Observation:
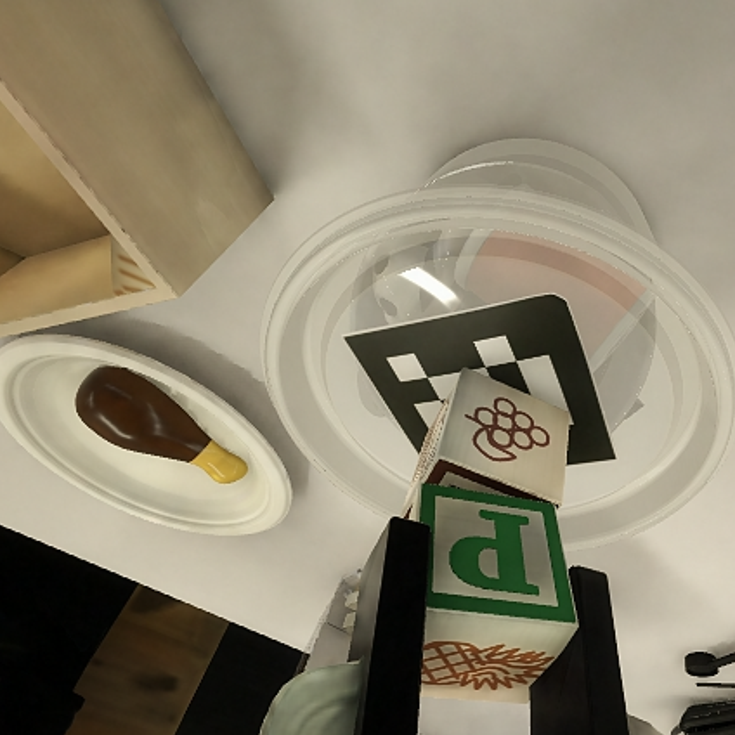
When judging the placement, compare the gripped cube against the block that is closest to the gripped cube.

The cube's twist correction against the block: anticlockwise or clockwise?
The twist correction is clockwise.

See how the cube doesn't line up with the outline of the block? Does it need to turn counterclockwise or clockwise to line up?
clockwise

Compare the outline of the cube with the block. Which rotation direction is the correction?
Clockwise

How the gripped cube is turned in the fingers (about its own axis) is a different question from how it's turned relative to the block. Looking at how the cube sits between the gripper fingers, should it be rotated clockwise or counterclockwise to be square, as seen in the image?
Clockwise

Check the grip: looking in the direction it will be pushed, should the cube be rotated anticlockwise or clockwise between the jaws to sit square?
It should be rotated clockwise between the jaws.

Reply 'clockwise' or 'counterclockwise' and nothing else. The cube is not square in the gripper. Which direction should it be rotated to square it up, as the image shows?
clockwise

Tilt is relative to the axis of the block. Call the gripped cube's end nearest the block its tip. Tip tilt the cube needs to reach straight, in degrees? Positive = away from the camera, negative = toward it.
-10°

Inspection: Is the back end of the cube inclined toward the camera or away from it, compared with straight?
The back end is inclined 10° toward the camera.

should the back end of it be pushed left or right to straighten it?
left
